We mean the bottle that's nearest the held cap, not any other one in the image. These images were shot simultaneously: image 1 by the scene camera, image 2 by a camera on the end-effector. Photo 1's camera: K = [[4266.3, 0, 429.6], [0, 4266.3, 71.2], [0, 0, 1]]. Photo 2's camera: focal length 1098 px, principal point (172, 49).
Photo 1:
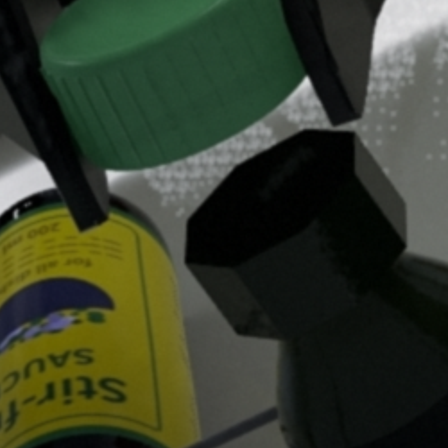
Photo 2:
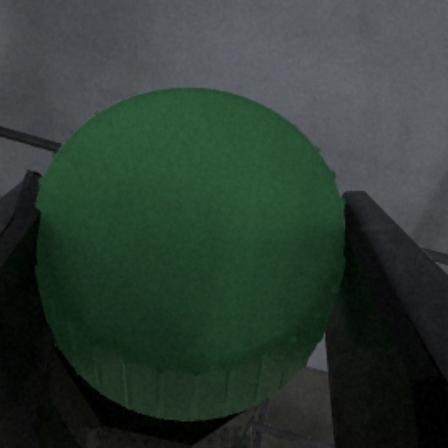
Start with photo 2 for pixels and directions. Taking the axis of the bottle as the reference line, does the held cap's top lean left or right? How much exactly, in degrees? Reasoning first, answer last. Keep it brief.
Bottom at (186, 277)
10 mm back along its center line: (188, 242)
If it were straight, that would be at (198, 237)
The difference has a component of 8.7 px left
At about 8.39 px/mm, that's 8.7 / 8.39 = 1.0 mm
Its top leans asin(1.0 / 10) = 6° that way, so its bottom points right
Answer: Left, 6°
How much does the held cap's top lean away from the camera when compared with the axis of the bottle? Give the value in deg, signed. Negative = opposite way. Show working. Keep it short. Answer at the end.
If it were straight, the held cap would be seen about 30° from end-on
It's seen about 24° from end-on
Its top leans 30 - 24 = 6° towards the camera, so its bottom points away from the camera
Answer: -6
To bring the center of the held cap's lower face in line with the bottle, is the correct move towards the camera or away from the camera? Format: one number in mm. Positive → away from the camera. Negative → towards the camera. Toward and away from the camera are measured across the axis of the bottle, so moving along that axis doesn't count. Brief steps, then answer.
Photo 2: bottom at (186, 277), bottle at (167, 335)
Photo 1: bottom at (201, 102), bottle at (267, 196)
Let g be the gap along the axis, d the offset away from photo 2's camera, and s the offset to the right in photo 2
s ≈ 0.3 mm
In photo 2 it looks 7.4 mm out along the axis: 0.45 g + 0.89 d = 7.4
In photo 1 it looks 16.6 mm out along the axis: 0.9 g - 0.4 d + 0.17 s = 16.6
Solving: g = 18.0 mm, d = -0.8 mm
Answer: +0.8
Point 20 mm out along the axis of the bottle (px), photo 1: (195, 94)
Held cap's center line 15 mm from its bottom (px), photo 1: (157, 14)
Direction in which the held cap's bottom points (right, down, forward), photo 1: [0.40, 0.84, 0.37]
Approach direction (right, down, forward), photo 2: [-0.13, 0.64, 0.75]
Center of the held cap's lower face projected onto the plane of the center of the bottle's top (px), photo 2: (168, 340)
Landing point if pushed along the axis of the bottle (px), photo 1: (266, 194)
